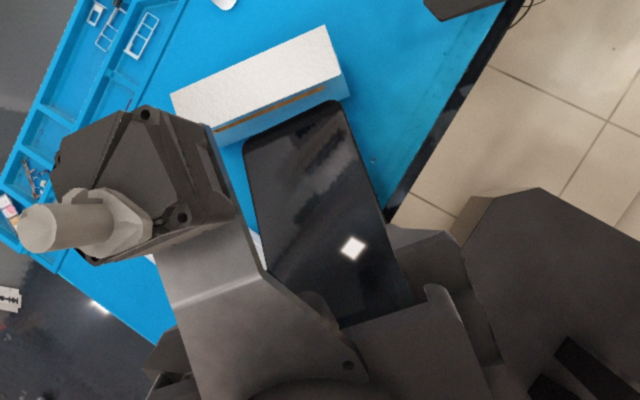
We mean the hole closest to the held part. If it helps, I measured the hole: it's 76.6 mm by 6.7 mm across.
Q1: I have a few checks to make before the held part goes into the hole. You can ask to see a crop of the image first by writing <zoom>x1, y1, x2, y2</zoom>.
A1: <zoom>120, 20, 500, 400</zoom>
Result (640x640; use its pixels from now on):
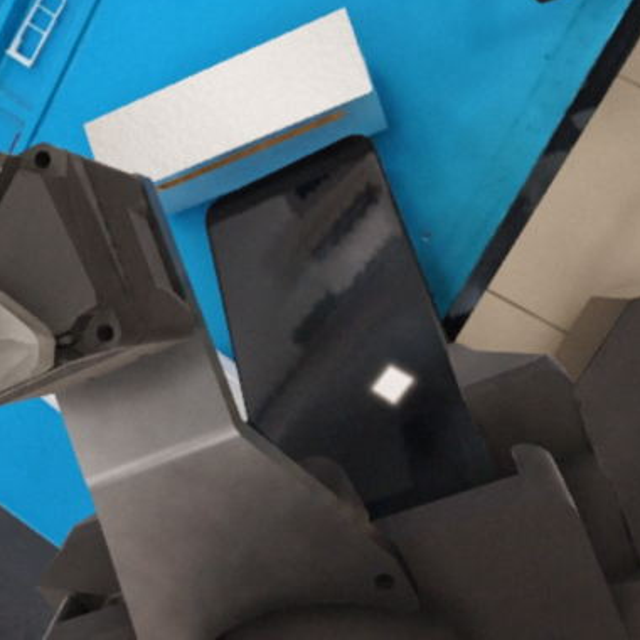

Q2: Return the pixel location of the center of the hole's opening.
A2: (245, 153)

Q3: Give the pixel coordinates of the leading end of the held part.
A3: (284, 169)

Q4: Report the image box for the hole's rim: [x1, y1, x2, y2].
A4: [157, 113, 338, 189]

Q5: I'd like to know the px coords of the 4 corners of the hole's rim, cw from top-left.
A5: (157, 186), (334, 113), (338, 118), (165, 189)

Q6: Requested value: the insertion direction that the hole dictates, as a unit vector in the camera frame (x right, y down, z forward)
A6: [-0.32, -0.95, 0.04]

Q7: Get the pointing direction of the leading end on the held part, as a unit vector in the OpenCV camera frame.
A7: [-0.26, -0.88, 0.39]

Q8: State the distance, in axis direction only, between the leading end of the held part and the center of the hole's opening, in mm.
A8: 9

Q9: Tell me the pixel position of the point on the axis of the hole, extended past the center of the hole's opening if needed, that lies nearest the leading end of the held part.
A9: (252, 174)

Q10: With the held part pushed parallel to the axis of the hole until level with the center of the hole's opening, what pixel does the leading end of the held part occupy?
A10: (277, 148)

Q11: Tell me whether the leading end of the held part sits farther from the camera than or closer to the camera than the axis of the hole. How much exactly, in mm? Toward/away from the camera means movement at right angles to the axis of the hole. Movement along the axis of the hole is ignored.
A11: 7 mm farther

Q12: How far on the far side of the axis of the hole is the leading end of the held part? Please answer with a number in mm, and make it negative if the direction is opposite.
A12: 7

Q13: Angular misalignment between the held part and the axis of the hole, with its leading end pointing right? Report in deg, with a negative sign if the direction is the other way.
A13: 3

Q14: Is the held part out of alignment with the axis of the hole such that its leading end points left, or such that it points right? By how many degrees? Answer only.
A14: 3° right

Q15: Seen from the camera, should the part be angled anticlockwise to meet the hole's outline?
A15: No

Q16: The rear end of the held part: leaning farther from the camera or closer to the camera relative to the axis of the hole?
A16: closer

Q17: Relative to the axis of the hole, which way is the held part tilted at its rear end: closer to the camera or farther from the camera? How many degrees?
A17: 21° closer

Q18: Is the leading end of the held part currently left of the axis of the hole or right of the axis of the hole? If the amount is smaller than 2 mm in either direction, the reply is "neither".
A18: right

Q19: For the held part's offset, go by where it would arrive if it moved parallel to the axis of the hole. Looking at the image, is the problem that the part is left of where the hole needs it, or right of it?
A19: It's right of it.
